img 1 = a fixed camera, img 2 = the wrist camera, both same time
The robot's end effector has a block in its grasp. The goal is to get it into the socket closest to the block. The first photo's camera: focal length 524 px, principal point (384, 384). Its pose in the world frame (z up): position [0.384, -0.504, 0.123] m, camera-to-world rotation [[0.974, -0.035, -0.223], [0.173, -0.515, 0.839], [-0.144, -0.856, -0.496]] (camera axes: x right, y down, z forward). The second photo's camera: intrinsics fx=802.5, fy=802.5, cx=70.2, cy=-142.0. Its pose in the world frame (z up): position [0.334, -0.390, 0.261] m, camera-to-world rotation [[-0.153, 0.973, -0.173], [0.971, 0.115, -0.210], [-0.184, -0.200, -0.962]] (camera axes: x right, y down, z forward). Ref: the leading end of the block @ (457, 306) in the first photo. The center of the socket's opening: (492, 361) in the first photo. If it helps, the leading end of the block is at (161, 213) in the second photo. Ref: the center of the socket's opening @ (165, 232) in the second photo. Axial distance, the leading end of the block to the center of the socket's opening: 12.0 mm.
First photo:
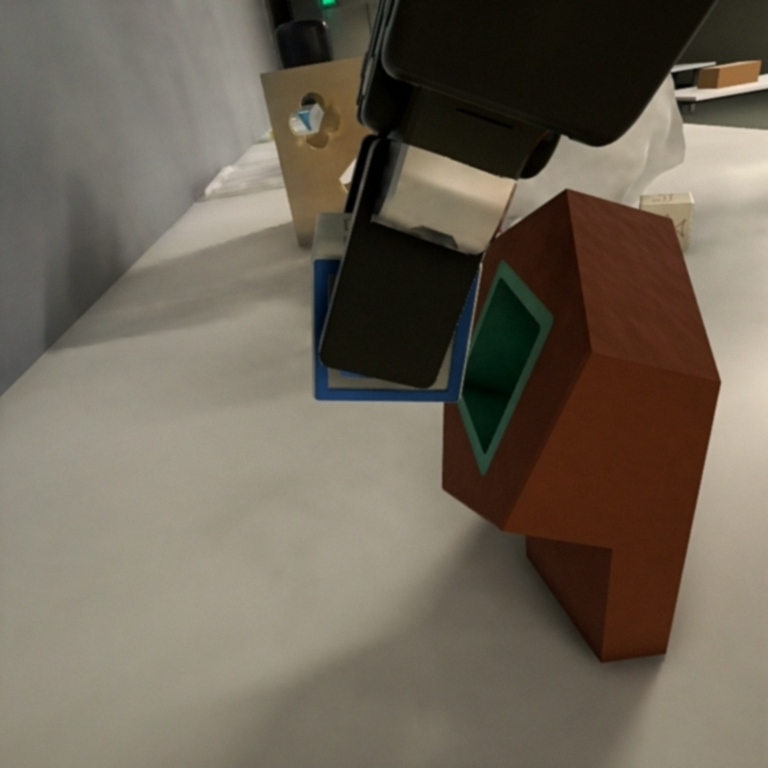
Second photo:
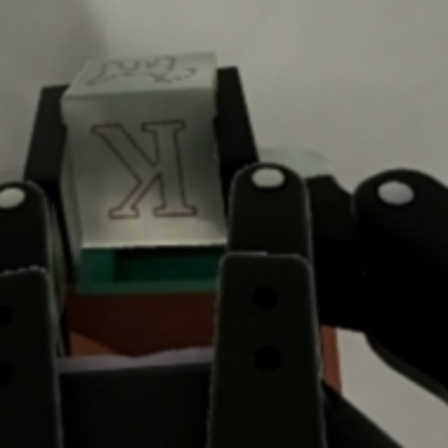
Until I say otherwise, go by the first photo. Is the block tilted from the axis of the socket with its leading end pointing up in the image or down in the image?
up
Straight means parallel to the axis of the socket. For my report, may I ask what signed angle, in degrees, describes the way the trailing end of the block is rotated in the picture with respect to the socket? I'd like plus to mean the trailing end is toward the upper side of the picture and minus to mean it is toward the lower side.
-11°
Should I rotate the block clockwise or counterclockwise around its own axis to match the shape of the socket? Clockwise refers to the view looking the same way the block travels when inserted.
counterclockwise
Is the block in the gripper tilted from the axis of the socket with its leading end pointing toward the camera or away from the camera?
toward
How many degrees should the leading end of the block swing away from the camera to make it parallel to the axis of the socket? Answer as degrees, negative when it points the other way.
3
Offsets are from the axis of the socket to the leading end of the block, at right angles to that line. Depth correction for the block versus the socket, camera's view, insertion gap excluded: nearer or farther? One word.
farther
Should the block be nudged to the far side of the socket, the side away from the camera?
Yes
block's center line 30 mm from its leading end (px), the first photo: (315, 302)
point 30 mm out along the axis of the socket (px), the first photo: (363, 333)
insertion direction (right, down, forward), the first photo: [0.96, 0.20, 0.18]
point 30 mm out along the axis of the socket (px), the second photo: (149, 111)
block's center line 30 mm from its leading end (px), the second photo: (143, 72)
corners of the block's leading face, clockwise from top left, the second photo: (103, 187), (234, 182), (232, 246), (77, 250)
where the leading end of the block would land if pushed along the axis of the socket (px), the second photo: (168, 263)
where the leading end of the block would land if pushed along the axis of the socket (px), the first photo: (508, 318)
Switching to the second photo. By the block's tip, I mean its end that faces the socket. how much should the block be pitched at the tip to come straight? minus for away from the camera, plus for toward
-12°
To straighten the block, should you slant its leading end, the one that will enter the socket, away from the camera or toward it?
away
